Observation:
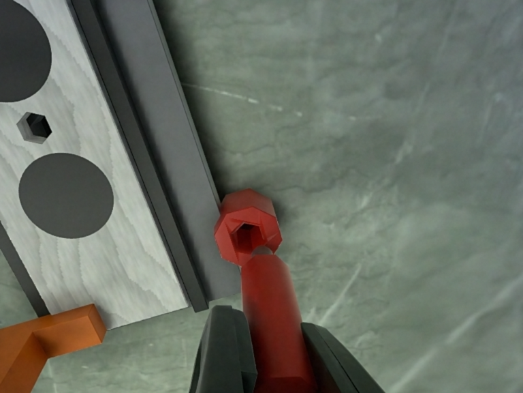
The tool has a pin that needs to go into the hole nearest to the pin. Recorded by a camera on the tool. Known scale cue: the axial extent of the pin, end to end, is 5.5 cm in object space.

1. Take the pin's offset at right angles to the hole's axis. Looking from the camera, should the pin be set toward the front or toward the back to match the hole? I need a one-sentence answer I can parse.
It should be set toward the front.

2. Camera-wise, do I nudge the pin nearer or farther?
nearer

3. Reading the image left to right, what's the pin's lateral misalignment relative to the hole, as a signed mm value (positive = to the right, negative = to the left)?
+2.9 mm

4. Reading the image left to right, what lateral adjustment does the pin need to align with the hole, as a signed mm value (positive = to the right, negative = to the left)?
-2.9 mm
